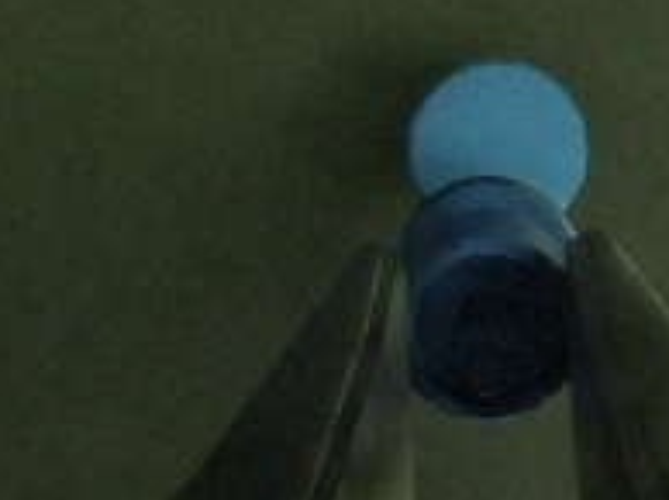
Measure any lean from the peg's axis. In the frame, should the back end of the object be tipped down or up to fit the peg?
up
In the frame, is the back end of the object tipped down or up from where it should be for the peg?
down
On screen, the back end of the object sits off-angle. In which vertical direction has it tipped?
Down
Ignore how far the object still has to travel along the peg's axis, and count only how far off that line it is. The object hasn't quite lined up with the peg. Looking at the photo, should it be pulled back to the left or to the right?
It should be pulled back to the right.
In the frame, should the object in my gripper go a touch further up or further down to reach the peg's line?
up
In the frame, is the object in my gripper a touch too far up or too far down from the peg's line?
down
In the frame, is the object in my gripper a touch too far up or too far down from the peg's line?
down
